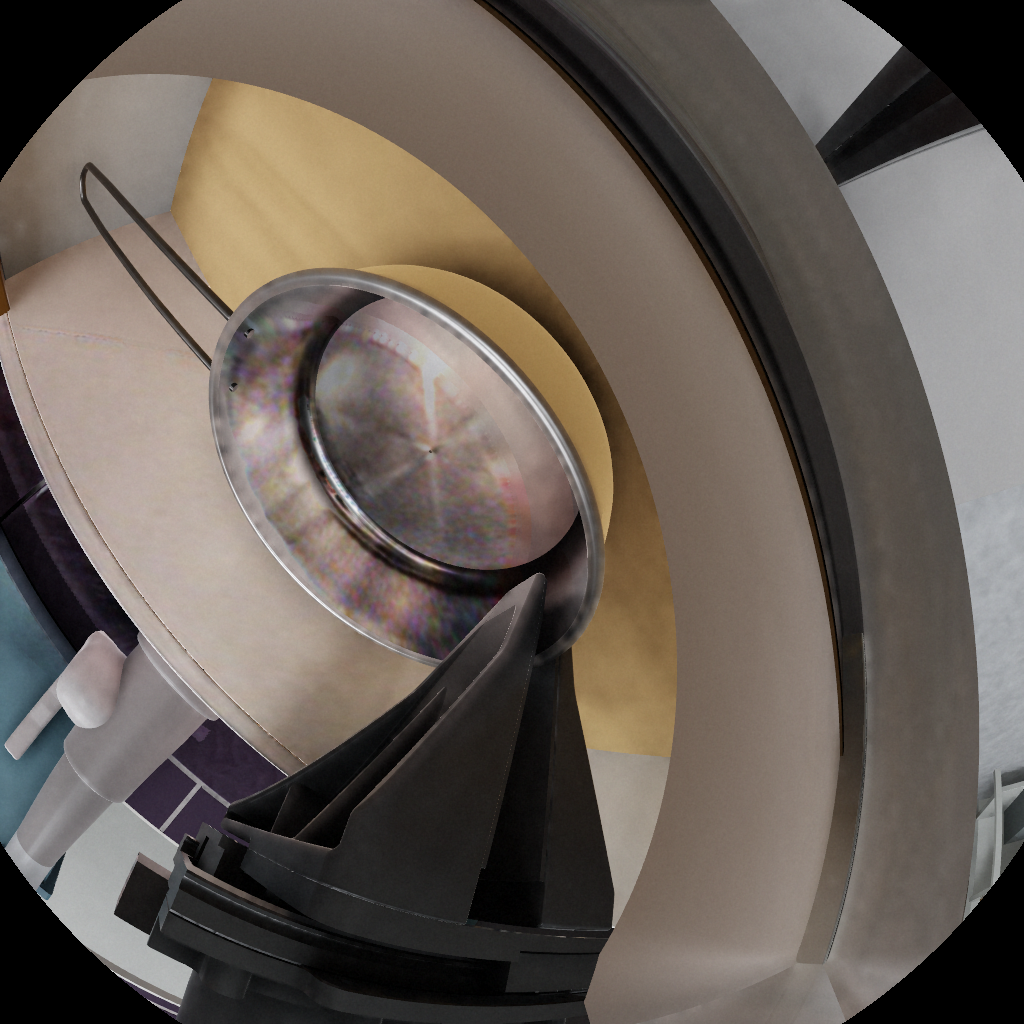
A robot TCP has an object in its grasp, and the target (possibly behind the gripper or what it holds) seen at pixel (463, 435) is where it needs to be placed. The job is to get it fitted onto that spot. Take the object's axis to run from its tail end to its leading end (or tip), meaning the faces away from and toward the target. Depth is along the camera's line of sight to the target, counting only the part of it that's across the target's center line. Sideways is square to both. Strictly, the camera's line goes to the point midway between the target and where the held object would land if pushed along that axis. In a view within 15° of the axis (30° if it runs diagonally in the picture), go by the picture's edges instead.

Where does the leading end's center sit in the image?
(432, 450)
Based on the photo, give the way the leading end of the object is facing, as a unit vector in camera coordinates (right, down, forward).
[0.37, -0.58, 0.73]
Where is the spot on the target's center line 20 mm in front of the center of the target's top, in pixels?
(418, 473)
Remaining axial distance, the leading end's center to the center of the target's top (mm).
11.9 mm
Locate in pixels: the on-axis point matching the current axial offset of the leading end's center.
(438, 456)
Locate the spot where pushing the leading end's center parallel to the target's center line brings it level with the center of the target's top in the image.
(458, 429)
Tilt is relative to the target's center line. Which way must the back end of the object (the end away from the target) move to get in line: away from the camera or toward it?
Away from the camera
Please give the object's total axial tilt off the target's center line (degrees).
7 degrees
